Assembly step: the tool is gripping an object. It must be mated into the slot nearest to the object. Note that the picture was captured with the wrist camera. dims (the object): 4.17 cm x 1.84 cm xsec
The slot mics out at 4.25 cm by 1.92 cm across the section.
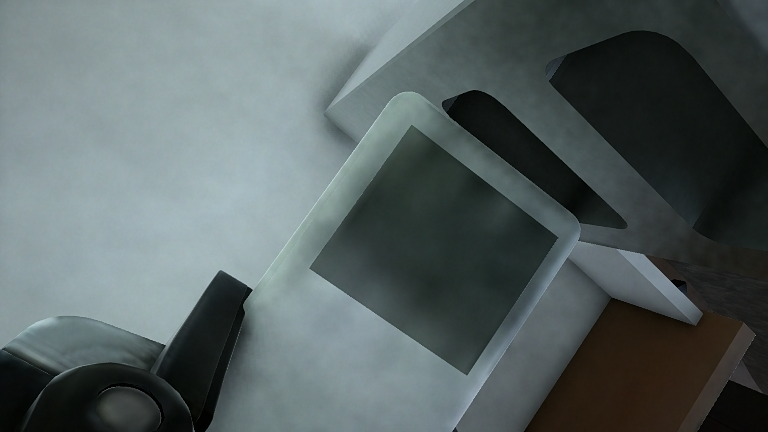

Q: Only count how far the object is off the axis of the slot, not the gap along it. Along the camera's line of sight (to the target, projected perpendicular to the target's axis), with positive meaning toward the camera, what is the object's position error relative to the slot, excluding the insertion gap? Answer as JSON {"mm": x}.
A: {"mm": 6.0}

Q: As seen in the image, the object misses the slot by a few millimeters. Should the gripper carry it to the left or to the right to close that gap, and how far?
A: To the right, 8.0 mm
